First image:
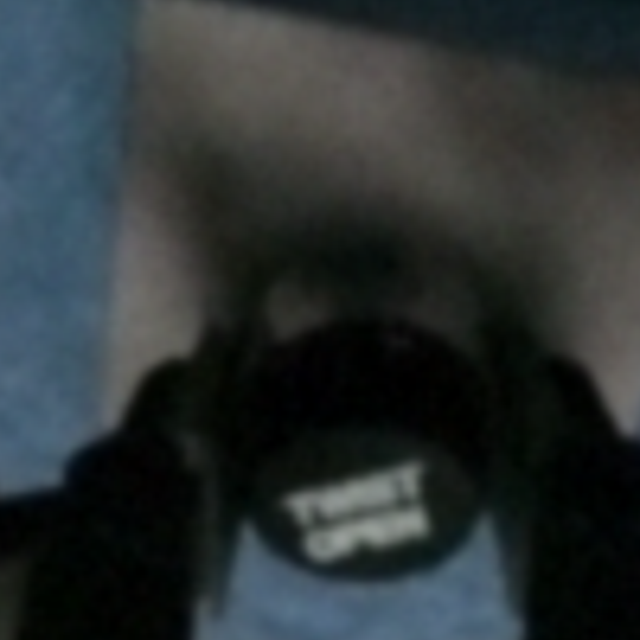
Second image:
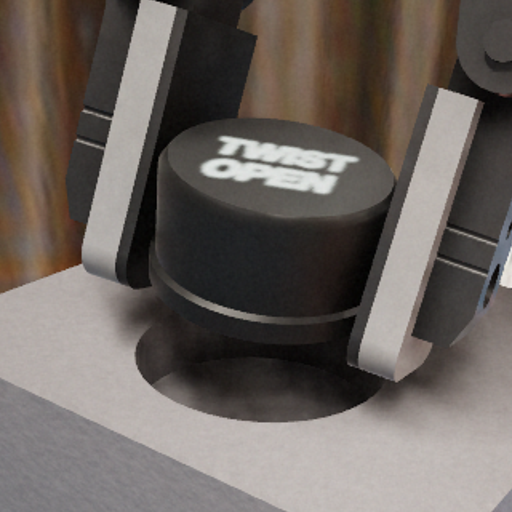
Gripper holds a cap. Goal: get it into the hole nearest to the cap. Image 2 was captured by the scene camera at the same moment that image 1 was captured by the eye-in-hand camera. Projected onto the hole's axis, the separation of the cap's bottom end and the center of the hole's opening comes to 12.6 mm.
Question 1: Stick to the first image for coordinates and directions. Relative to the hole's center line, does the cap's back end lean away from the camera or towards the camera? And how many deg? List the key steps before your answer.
If it were straight, the cap would be seen about 42° from end-on
It's seen about 47° from end-on
Its back end leans 47 - 42 = 5° away from the camera, so its leading end points towards the camera
Answer: 5° away
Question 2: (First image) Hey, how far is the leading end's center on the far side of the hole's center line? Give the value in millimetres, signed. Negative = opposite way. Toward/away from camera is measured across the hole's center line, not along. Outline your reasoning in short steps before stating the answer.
The first image: leading end at [367, 407], hole at [372, 349]
The second image: leading end at [273, 276], hole at [265, 355]
Let g be the gap along the axis, d the offset away from the first image's camera, and s the offset to the right in the first image
s ≈ 0.2 mm
In the first image it looks 7.9 mm out along the axis: 0.62 g + 0.78 d = 7.9
In the second image it looks 11.0 mm out along the axis: 0.88 g - 0.42 d - 0.24 s = 11.0
Solving: g = 12.6 mm, d = 0.1 mm
Answer: 0.1
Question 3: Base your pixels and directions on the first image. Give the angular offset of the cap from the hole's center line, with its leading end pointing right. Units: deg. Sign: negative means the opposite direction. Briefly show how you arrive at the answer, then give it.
Leading end at [367, 407]
10 mm back along its center line: [367, 465]
If it were straight, that would be at [361, 460]
The difference has a component of 6.5 px right
At about 7.7 px/mm, that's 6.5 / 7.7 = 0.8 mm
Its back end leans asin(0.8 / 10) = 5° that way, so its leading end points left
Answer: -5
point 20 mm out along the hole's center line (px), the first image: [361, 445]
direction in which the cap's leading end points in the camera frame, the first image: [0.01, -0.51, 0.86]
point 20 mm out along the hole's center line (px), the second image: [275, 225]
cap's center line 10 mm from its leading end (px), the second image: [280, 212]
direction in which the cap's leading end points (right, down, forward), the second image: [-0.20, 0.84, 0.49]
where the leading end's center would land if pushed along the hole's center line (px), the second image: [266, 356]
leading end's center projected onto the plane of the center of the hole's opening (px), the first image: [374, 349]
